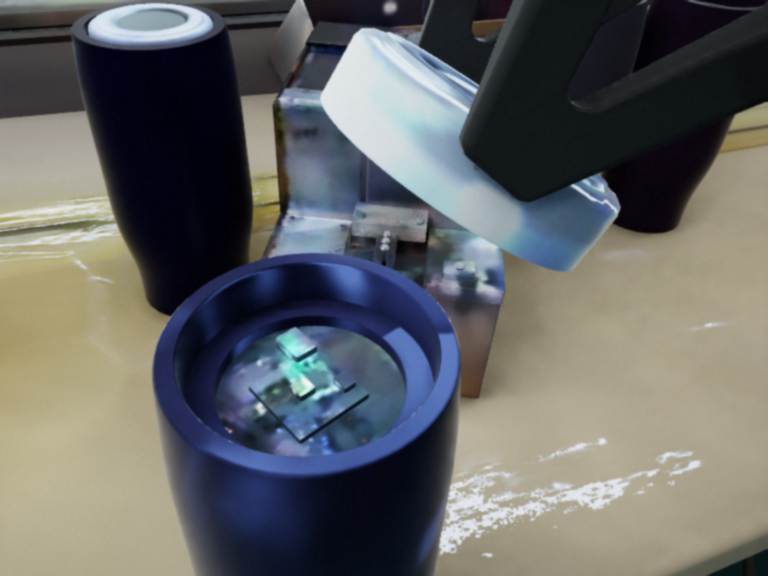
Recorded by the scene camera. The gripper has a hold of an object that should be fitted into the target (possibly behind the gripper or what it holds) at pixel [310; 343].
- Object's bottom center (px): [451, 176]
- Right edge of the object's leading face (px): [568, 249]
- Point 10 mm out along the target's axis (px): [308, 312]
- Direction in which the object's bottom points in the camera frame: [-0.53, 0.76, 0.38]
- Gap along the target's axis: 43.3 mm
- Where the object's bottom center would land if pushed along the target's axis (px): [430, 330]
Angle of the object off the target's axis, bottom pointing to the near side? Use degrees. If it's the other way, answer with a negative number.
14
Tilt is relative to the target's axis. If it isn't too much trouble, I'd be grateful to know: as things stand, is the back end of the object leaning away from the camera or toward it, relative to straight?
Away
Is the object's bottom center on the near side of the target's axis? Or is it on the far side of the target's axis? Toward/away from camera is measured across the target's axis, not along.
Far side
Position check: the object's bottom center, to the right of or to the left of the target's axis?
Right
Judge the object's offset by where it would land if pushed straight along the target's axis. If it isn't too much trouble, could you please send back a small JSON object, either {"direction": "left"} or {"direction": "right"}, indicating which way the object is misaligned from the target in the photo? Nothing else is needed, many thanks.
{"direction": "right"}
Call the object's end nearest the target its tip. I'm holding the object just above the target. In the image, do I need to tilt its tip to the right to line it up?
Yes
